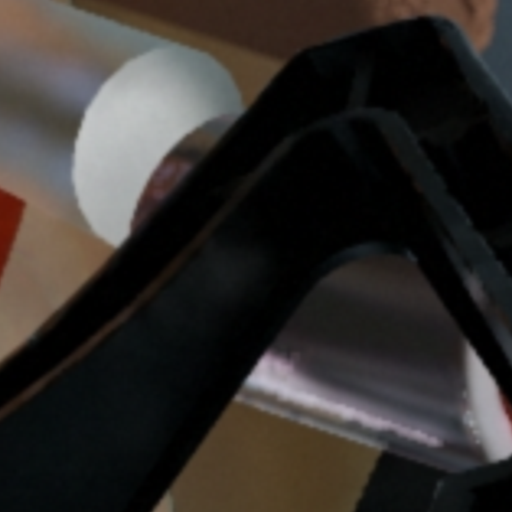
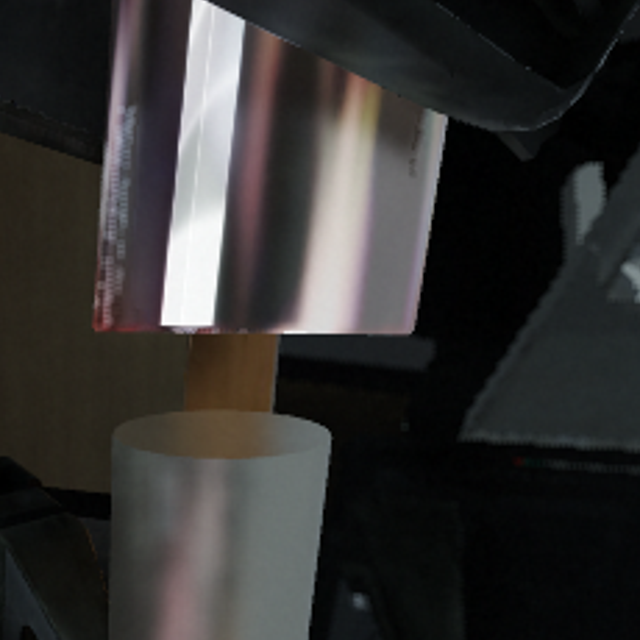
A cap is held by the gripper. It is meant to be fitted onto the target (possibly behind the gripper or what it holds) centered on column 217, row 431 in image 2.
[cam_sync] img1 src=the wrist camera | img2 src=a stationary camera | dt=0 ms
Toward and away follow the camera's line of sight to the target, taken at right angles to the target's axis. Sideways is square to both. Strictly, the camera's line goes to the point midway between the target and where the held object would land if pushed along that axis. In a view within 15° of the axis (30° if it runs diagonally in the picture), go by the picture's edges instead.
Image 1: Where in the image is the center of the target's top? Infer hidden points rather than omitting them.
(162, 149)
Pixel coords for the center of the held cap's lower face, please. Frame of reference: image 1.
(235, 248)
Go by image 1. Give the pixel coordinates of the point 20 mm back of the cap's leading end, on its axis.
(409, 290)
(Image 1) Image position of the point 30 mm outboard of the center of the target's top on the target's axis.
(403, 255)
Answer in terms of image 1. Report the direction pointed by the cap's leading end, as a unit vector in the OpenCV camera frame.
[-0.69, -0.03, 0.72]
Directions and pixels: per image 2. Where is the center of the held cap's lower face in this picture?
(244, 333)
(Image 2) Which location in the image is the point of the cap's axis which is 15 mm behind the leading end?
(267, 115)
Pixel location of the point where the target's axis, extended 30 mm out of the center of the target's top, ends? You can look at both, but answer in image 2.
(244, 30)
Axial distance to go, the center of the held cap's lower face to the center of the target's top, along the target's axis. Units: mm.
9.1 mm
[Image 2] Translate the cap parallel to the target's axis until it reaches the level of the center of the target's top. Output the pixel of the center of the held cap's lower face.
(235, 449)
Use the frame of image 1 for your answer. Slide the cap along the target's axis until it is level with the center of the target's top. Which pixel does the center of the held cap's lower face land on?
(169, 217)
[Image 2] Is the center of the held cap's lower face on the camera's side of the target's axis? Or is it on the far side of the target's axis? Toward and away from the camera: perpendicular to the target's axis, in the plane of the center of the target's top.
camera's side
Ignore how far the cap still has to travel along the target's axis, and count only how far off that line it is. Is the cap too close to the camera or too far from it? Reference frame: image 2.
Too close
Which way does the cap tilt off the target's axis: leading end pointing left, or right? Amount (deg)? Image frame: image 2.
left, 2°
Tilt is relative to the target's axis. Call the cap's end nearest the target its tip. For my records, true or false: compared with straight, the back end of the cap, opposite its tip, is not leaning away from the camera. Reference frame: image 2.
False
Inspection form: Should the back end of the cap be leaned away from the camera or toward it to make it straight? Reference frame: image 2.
The back end should be leaned 8° toward the camera.
